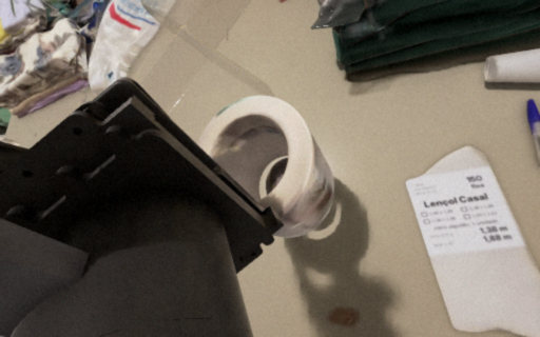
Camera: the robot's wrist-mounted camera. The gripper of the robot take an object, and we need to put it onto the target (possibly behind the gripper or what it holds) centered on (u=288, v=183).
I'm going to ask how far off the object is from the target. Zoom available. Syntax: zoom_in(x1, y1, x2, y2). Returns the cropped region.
zoom_in(190, 90, 370, 270)
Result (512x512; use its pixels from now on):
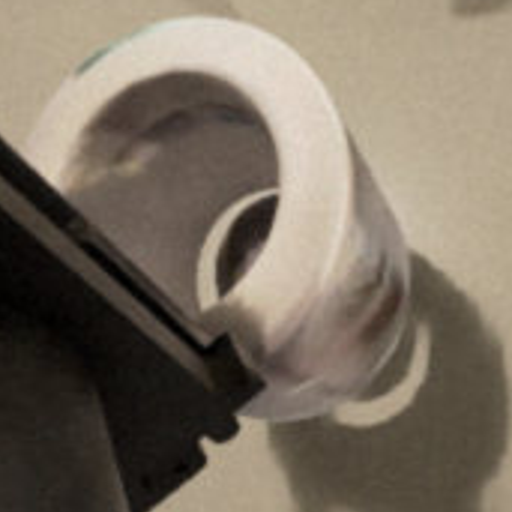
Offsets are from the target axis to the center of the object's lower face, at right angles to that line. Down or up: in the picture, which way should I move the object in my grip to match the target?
up
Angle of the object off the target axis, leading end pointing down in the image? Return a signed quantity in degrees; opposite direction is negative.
4
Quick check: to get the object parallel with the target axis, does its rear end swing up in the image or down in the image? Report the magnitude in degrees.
4° down
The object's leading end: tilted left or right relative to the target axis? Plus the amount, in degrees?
3° right
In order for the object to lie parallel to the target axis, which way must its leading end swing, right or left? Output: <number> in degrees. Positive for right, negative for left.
-3
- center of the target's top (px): [281, 267]
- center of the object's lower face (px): [275, 274]
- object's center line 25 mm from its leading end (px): [255, 258]
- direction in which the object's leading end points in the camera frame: [0.38, 0.32, 0.87]
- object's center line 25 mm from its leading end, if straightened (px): [258, 262]
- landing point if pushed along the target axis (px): [278, 276]
